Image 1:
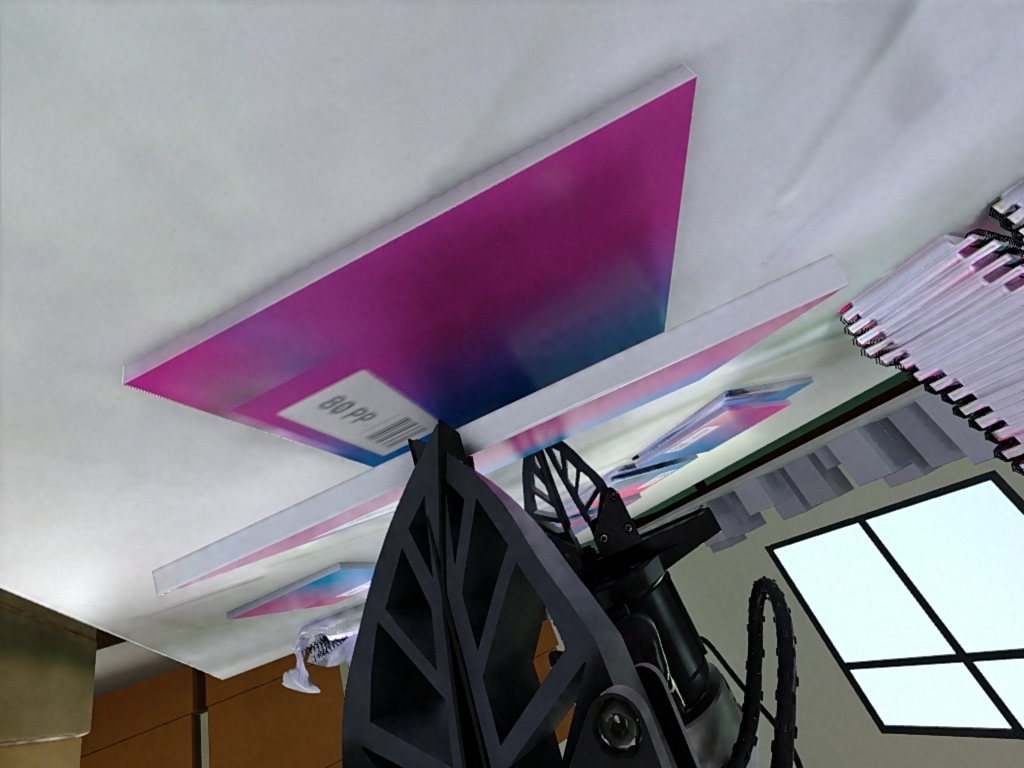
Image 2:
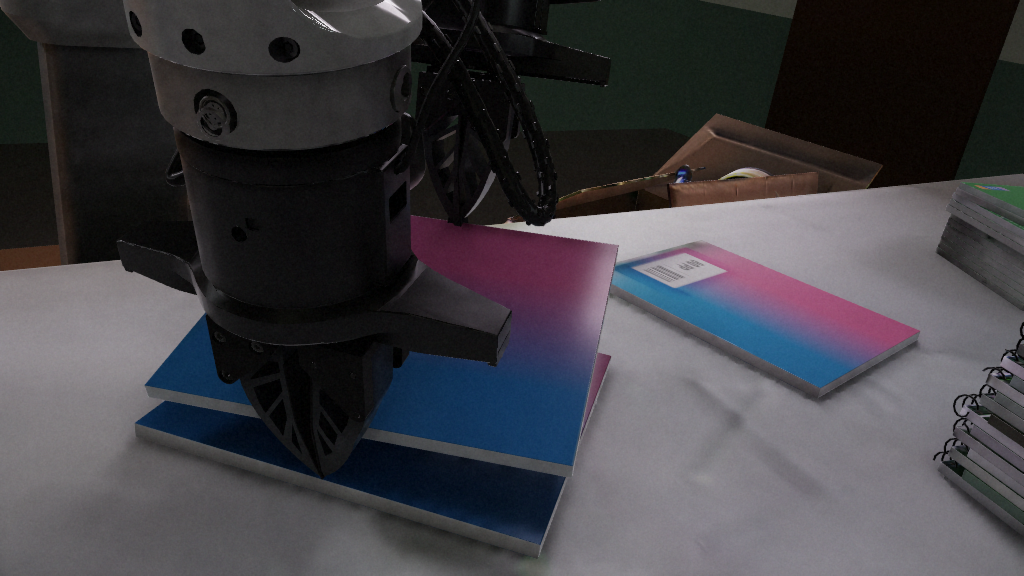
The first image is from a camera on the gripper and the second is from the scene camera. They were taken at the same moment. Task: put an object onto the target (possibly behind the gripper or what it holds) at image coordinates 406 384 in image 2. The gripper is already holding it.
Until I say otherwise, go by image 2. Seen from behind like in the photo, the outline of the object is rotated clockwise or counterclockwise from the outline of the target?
counterclockwise

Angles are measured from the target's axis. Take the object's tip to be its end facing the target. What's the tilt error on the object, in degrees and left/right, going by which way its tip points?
7° right

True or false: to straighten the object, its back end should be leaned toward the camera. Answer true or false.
false
